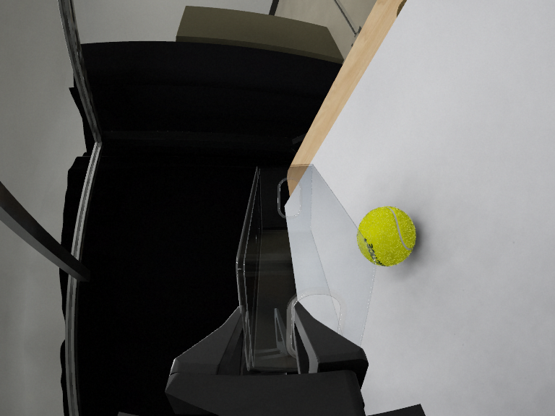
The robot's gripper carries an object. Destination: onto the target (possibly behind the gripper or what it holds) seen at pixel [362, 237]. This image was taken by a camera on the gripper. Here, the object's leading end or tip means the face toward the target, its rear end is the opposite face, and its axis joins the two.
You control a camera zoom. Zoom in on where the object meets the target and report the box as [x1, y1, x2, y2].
[200, 96, 520, 416]
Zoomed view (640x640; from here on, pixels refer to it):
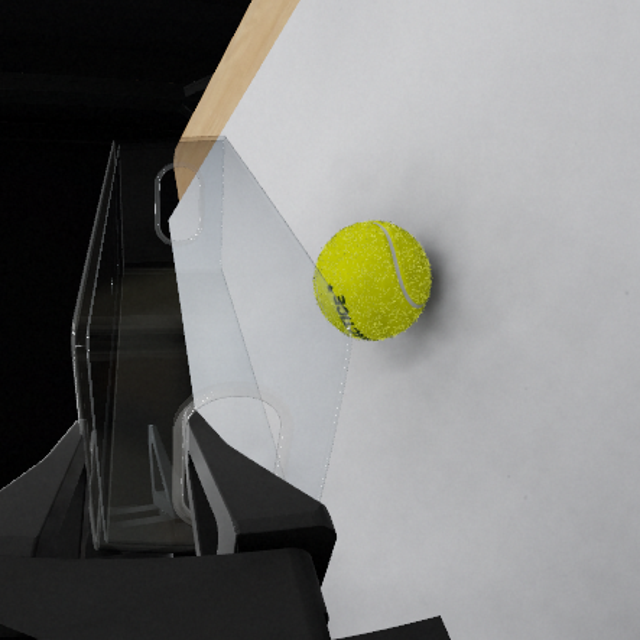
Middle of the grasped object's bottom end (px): [256, 282]
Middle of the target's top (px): [324, 282]
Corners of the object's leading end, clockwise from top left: [224, 133], [356, 324], [306, 560], [220, 267]
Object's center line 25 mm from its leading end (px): [205, 284]
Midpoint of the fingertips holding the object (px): [136, 429]
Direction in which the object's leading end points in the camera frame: [1.00, -0.02, 0.02]
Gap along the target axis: 42.2 mm
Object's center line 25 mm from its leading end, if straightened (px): [209, 283]
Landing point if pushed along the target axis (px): [329, 280]
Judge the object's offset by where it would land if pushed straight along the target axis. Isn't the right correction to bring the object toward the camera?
No
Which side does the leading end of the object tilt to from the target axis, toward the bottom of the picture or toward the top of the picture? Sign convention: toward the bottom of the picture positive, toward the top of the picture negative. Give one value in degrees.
0
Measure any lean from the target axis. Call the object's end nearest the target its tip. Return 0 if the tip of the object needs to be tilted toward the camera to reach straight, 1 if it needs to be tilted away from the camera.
1
